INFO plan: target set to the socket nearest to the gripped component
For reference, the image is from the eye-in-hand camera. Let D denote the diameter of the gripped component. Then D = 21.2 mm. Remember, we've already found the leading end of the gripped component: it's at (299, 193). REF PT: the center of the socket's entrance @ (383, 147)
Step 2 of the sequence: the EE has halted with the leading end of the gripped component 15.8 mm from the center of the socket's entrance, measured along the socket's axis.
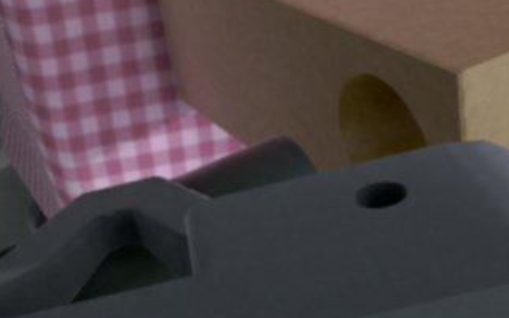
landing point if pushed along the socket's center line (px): (379, 160)
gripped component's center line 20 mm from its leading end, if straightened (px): (192, 238)
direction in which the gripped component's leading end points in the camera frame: [0.90, -0.38, 0.23]
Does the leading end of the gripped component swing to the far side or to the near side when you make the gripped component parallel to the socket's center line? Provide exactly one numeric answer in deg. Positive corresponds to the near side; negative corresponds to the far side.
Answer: 0
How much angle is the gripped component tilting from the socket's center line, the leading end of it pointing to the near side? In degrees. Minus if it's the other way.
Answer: 0
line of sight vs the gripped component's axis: 67°
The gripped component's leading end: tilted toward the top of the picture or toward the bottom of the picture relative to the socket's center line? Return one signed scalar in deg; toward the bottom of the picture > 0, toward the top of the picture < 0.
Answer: -1
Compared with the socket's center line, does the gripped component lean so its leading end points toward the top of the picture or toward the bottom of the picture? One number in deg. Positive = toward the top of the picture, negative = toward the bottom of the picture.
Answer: 1
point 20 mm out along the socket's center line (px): (279, 191)
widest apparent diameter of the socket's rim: 158 px
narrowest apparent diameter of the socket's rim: 77 px
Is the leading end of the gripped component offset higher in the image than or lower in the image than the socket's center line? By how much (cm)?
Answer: 0.17 cm lower
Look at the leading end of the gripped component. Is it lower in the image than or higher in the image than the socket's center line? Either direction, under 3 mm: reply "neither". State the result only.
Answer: neither
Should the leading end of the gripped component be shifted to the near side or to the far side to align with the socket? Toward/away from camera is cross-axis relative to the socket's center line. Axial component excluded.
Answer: near side
